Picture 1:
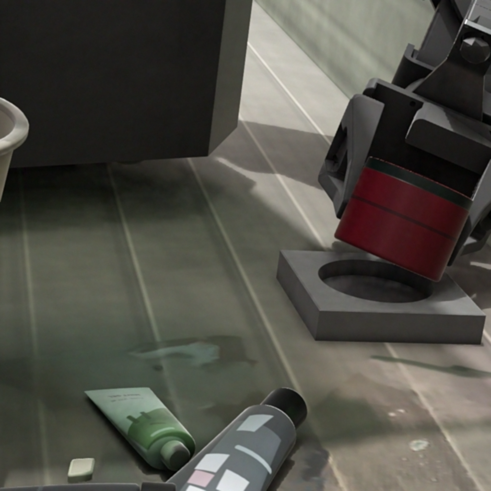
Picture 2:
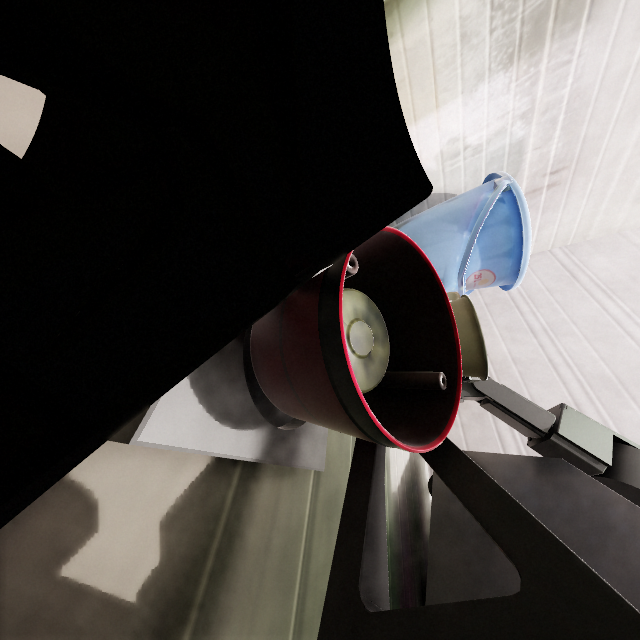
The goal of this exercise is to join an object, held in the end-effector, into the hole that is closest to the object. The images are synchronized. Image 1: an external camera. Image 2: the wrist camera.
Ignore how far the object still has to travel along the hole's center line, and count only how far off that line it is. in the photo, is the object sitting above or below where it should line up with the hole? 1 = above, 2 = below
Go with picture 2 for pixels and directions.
1
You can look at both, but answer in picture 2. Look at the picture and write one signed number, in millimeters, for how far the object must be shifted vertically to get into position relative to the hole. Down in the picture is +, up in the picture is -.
+3.8 mm
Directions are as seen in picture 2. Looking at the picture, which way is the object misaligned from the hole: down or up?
Up
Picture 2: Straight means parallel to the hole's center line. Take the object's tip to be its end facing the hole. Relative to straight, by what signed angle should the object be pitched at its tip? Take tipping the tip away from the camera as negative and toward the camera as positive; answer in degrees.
+23°
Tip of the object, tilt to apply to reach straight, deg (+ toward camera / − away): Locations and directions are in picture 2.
23°
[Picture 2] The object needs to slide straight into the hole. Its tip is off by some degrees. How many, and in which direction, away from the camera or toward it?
23 degrees, away from the camera.
